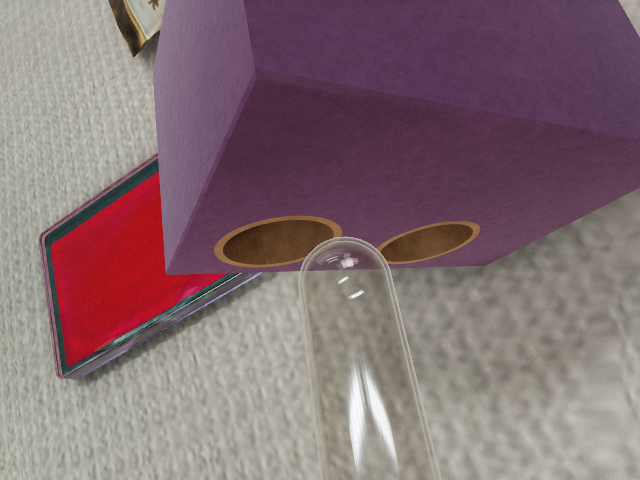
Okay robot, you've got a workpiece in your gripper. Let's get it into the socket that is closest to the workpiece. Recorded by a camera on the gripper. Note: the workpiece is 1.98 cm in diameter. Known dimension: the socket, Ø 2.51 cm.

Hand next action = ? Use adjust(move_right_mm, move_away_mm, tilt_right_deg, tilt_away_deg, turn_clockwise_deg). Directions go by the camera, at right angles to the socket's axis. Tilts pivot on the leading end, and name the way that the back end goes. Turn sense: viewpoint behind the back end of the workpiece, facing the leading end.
adjust(-12.9, 0.2, 2, 11, 0)
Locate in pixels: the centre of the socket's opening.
[279, 244]
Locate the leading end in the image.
[337, 244]
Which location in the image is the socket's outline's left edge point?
[224, 254]
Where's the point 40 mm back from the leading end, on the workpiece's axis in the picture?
[372, 434]
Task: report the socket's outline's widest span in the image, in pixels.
112 px
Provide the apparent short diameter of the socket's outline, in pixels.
41 px
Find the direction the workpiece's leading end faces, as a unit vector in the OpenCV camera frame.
[-0.13, -0.83, 0.54]
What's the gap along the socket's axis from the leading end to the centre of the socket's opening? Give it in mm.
3 mm
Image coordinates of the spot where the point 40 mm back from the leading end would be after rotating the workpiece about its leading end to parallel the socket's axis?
[379, 435]
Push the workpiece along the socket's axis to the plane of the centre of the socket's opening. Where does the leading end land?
[335, 233]
